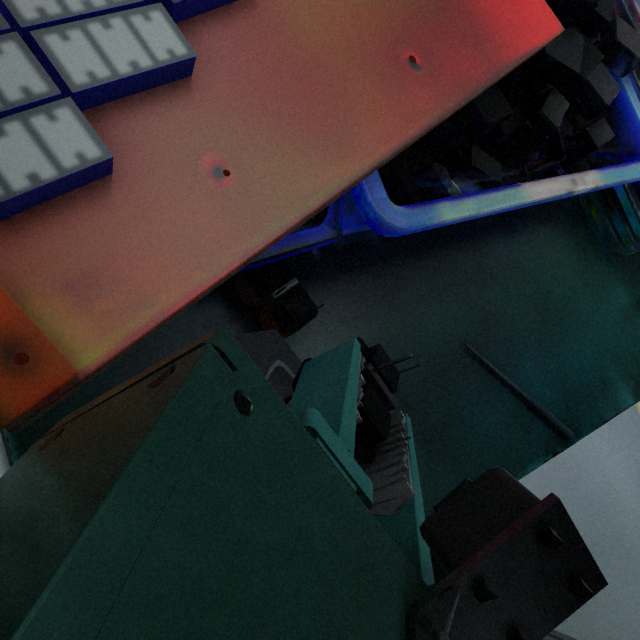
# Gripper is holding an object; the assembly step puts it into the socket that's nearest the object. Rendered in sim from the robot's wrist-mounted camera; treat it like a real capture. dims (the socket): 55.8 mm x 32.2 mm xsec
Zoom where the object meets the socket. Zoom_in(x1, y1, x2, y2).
zoom_in(130, 290, 420, 580)
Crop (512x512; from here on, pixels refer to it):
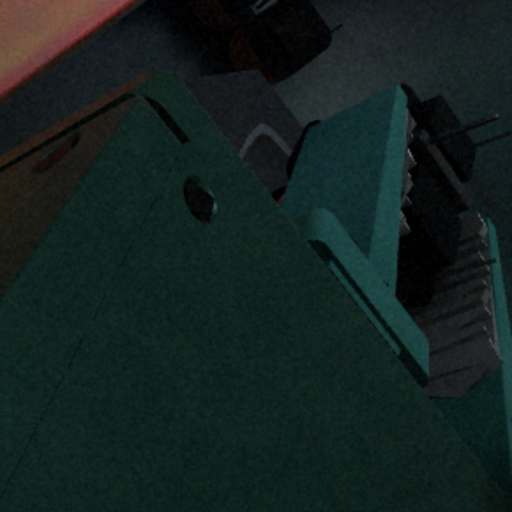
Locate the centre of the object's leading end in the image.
(313, 220)
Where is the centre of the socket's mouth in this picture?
(265, 230)
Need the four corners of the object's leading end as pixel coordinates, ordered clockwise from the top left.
(311, 115), (369, 194), (316, 345), (240, 254)
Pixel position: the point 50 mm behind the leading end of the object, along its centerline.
(494, 156)
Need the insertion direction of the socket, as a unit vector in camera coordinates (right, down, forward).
[-0.80, 0.39, 0.46]
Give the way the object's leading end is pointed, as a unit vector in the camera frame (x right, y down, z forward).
[-0.79, 0.38, 0.48]
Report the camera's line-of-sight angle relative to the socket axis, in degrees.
53°
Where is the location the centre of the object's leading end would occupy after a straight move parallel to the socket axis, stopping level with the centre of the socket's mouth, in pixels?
(260, 239)
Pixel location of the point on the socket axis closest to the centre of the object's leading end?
(317, 210)
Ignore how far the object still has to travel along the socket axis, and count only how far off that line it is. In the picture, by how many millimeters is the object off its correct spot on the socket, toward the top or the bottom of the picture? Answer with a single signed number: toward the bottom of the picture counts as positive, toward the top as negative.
+2 mm
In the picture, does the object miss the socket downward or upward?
It misses downward in the picture.
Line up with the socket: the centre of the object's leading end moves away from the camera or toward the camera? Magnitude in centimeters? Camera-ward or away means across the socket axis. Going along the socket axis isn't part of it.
Away, 0.3 cm
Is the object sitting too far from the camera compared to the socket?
No
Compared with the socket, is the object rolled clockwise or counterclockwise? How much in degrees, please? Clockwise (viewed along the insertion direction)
Clockwise, 2°
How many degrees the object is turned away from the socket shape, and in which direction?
2° clockwise
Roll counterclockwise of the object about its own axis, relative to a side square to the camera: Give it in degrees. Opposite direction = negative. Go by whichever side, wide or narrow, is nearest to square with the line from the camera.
32
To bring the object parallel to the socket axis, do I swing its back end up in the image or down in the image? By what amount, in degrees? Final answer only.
Up, 1°
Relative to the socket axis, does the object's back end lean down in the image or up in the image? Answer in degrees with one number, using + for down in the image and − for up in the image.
1
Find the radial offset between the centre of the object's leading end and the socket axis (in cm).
0.4 cm
